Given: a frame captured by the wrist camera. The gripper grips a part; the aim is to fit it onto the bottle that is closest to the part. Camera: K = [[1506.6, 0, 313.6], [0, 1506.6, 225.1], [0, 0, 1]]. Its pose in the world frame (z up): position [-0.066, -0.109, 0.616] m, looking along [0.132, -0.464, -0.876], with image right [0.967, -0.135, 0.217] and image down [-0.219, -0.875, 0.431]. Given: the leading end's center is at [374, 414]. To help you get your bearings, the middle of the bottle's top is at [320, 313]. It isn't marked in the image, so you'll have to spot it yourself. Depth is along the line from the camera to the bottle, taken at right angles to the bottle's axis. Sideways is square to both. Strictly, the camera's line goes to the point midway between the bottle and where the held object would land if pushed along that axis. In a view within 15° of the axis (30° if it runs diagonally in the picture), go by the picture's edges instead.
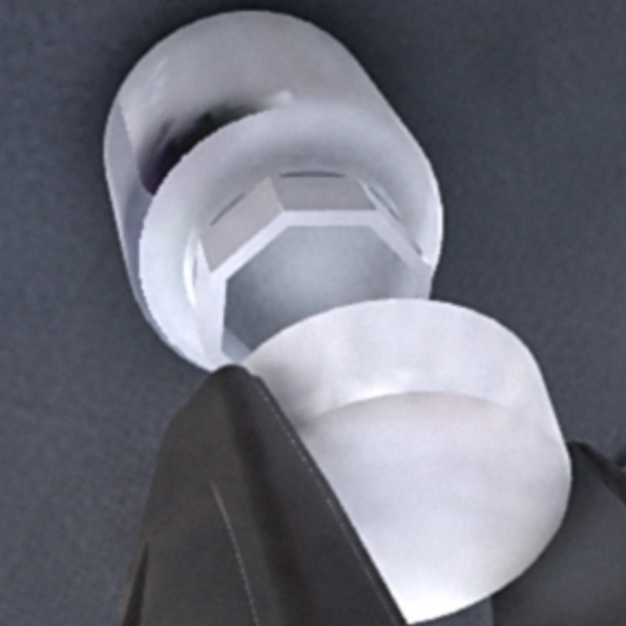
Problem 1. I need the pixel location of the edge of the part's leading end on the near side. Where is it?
[315, 300]

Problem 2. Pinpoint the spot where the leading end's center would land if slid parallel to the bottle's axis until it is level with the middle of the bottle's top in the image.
[322, 303]

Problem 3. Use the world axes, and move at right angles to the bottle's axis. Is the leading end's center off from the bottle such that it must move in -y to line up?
yes

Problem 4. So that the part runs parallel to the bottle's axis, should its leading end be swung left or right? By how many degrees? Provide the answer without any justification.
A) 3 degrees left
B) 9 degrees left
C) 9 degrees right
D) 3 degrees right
B

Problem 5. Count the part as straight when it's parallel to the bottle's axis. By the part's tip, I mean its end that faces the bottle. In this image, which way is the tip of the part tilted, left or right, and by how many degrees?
Right, 9 degrees

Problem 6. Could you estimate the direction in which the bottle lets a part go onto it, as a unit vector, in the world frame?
[0.00, 0.00, -1.00]

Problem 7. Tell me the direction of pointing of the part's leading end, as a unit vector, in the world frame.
[0.12, 0.20, -0.97]

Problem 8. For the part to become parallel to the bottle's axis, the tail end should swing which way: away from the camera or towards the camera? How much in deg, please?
towards, 10 degrees

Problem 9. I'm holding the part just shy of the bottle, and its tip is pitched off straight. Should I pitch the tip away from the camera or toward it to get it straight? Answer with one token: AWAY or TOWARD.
AWAY

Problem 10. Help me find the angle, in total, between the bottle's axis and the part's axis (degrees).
14 degrees

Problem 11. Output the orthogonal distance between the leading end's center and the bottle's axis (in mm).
1 mm
